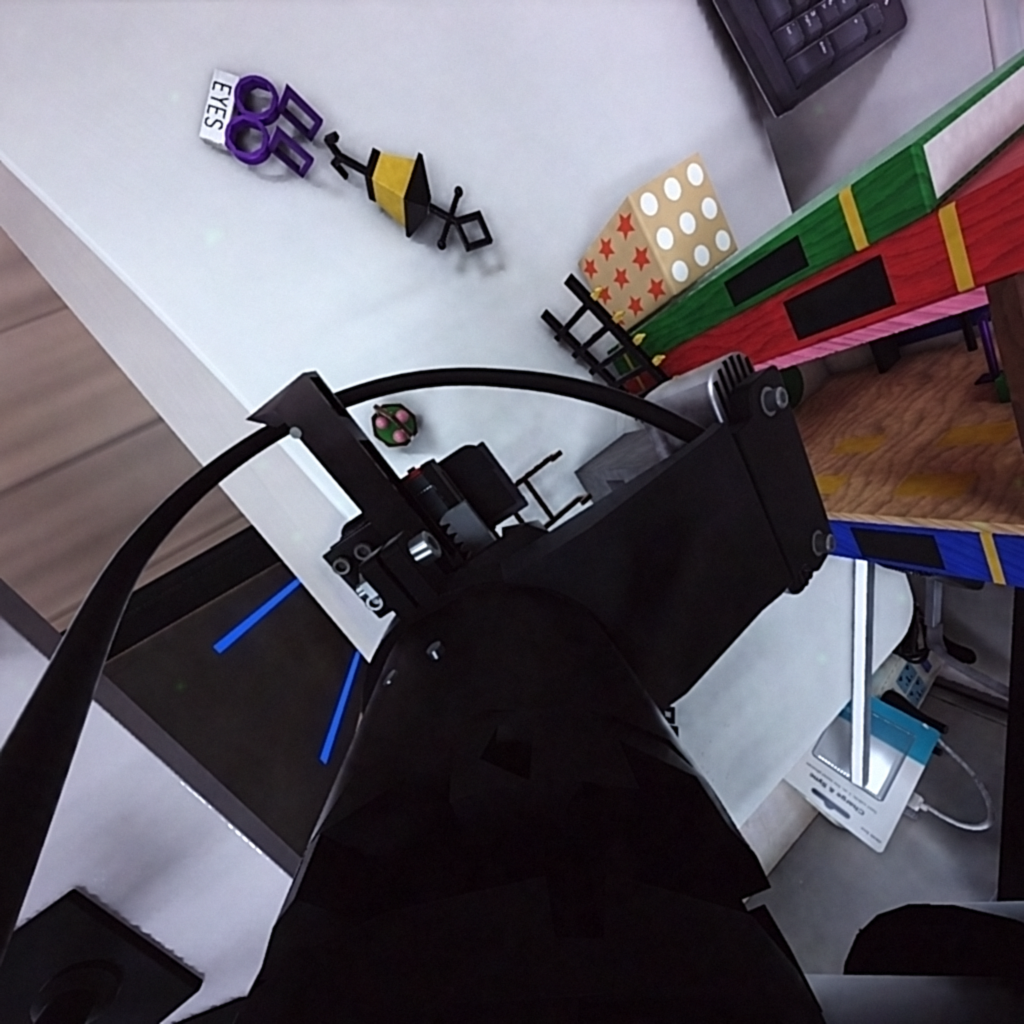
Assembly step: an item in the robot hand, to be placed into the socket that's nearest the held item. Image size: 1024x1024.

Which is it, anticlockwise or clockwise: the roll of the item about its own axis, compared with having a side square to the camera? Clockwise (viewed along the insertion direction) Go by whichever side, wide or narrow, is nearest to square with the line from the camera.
clockwise

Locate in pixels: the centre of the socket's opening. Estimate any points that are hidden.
(628, 504)

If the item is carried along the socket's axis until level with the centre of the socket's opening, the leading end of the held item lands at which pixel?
(594, 457)

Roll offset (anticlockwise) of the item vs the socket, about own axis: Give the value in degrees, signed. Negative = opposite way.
5

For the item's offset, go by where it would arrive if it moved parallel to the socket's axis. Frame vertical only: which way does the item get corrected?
Toward the bottom

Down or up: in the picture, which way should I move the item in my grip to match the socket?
down

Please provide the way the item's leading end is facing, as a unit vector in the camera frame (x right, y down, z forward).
[0.75, -0.61, 0.26]

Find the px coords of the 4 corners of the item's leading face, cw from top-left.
(549, 454), (560, 449), (593, 497), (580, 499)

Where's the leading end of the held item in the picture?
(570, 475)

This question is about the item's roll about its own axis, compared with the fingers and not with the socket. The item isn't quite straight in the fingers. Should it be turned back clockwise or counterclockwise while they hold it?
It should be turned back clockwise, 5 degrees.

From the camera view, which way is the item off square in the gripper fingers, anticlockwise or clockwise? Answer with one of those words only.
anticlockwise

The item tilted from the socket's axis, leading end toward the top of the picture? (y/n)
yes

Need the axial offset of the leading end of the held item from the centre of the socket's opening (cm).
1.96 cm

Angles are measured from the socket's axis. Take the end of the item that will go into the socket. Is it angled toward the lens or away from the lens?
Away from the lens

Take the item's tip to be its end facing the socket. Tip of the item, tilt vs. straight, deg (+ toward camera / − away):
-4°

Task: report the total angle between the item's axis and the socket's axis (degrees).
5 deg
